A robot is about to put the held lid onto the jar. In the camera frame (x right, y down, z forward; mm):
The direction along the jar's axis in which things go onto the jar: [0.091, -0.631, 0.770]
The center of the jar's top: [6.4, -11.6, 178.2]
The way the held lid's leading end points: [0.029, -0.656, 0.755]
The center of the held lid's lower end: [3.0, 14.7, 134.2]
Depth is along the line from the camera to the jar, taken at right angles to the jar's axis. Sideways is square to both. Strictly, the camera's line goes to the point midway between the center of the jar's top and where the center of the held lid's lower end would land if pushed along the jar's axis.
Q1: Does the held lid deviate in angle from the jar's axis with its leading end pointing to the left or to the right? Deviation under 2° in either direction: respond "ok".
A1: Left

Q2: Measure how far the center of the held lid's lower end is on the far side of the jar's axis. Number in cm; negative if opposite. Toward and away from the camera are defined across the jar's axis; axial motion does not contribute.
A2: -0.8

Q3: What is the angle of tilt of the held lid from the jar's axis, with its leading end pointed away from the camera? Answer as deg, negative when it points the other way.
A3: -1

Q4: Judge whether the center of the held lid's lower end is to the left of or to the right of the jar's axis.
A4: Right
